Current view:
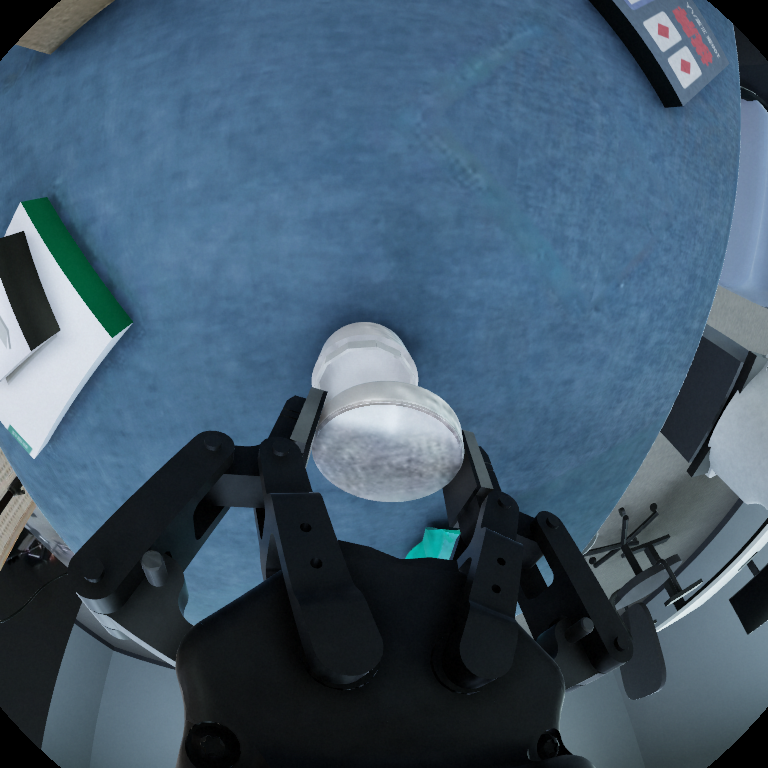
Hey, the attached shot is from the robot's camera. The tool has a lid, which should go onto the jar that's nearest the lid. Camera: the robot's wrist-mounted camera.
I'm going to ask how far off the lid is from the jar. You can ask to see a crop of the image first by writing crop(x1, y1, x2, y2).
crop(280, 320, 520, 560)
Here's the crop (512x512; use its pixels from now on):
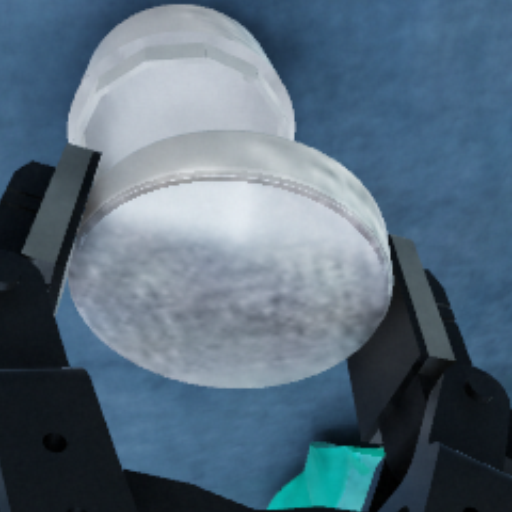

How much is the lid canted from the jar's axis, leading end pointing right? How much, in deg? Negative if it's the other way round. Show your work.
Leading end at (231, 251)
10 mm back along its center line: (228, 292)
If it were straight, that would be at (236, 288)
The difference has a component of 8.5 px left
At about 5.83 px/mm, that's 8.5 / 5.83 = 1.5 mm
Its rear end leans asin(1.5 / 10) = 9° that way, so its leading end points right
Answer: 9

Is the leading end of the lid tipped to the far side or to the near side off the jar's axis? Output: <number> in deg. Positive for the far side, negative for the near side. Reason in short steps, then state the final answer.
If it were straight, the lid would be seen about 40° from end-on
It's seen about 46° from end-on
Its rear end leans 46 - 40 = 6° to the far side, so its leading end points to the near side
Answer: -6

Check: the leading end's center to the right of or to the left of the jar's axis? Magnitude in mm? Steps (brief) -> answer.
Leading end at (231, 251), jar at (183, 156)
Gap along the axis ≈ 39.0 mm
Pushed straight on, it lands at (215, 140)
Its miss has a component of 34.0 px right
Scale that way ≈ 4.41 px/mm
Offset = 34.0 / 4.41 = 7.7 mm
Answer: Right, 7.7 mm

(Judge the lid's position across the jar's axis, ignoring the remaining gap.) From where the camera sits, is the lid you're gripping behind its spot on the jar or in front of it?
In front

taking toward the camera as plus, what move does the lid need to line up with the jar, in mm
-3.2 mm
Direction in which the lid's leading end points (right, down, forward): [0.06, -0.60, 0.80]
